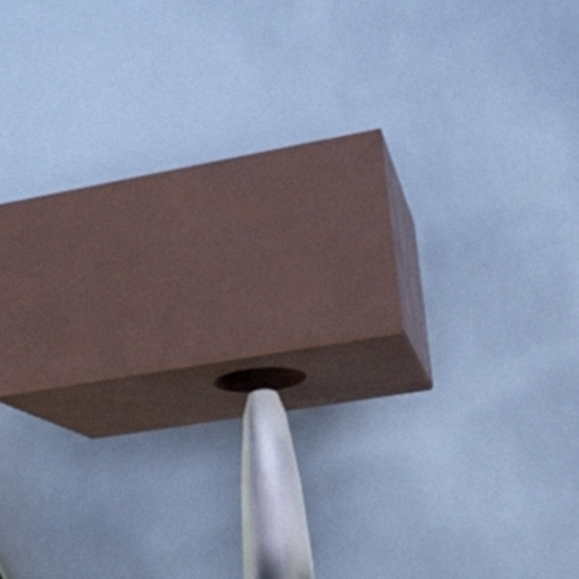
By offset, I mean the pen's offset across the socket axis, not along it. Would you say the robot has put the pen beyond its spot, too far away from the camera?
Yes

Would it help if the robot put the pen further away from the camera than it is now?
No

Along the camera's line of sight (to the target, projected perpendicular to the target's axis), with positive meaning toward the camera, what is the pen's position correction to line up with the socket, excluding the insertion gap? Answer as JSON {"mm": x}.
{"mm": 1.5}

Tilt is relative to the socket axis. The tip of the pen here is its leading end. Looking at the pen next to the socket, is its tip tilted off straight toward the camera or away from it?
Its tip is tilted off away from the camera.

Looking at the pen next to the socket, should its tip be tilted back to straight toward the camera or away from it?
Its tip should be tilted back toward the camera.

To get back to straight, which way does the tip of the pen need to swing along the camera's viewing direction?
Toward the camera
